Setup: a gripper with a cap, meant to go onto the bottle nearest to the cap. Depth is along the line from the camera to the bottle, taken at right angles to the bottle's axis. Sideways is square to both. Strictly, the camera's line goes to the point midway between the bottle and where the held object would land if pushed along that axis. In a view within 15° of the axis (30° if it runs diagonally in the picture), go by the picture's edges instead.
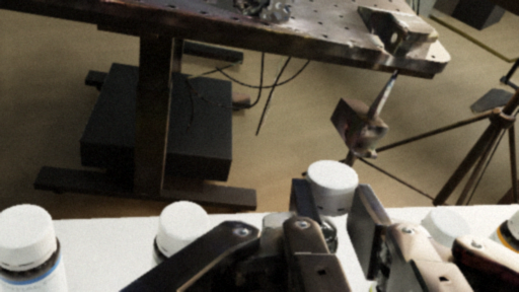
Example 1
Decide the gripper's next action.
Tilt the cap's top 12 deg right and 5 deg closer to the camera, pivoting on its lower end. Move the cap 2.7 mm right and 7.5 mm farther from the camera. Then slide it straight on.
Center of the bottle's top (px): [321, 226]
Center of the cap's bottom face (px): [327, 200]
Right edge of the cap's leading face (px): [352, 208]
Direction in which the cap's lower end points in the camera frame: [-0.07, 0.85, 0.52]
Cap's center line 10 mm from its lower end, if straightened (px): [335, 184]
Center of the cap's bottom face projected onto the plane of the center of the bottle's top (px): [310, 234]
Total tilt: 13 deg
